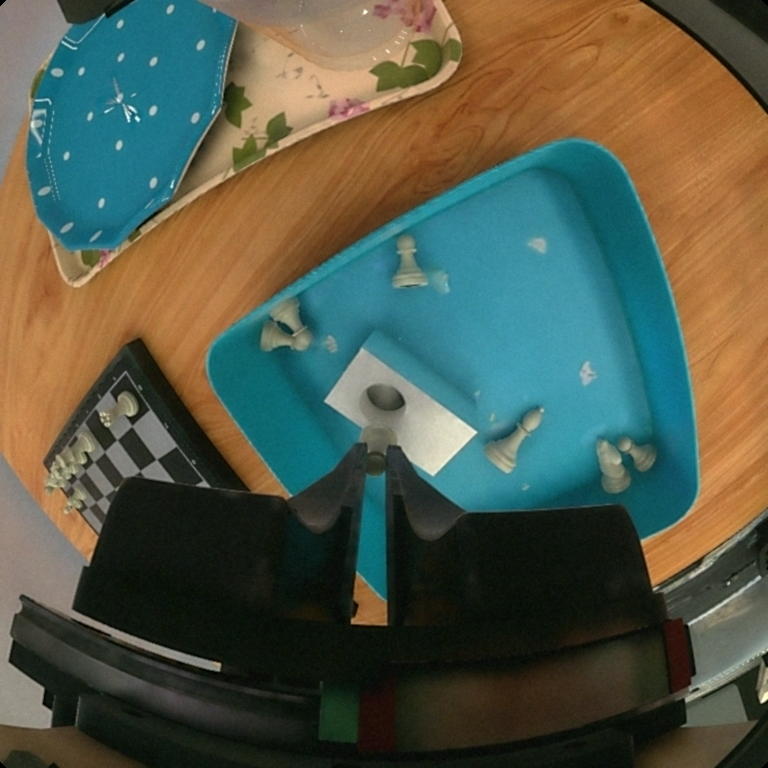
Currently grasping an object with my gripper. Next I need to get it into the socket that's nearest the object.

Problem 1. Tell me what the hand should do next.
Tilt the object's tail end 6 deg left, pivoting on its leading end. Move the object 3.7 mm left and 10.3 mm towards the camera. Then slide it straight in.

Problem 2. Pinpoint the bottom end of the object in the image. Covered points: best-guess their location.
(378, 438)

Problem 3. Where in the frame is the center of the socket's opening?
(382, 405)

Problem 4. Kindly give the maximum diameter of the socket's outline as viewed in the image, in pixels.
48 px

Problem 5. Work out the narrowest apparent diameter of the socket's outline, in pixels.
42 px

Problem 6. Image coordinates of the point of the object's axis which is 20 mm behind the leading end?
(375, 465)

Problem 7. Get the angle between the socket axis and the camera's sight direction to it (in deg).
29 deg

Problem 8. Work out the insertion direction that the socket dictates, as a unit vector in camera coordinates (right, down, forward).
[0.18, -0.39, 0.90]

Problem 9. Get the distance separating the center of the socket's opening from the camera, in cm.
16.5 cm

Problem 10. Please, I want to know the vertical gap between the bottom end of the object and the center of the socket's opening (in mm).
10.1 mm

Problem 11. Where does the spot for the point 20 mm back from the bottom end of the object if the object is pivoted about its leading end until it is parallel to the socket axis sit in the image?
(369, 464)

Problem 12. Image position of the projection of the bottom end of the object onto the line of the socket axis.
(377, 416)

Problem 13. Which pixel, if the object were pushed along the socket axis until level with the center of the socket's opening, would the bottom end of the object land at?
(383, 426)
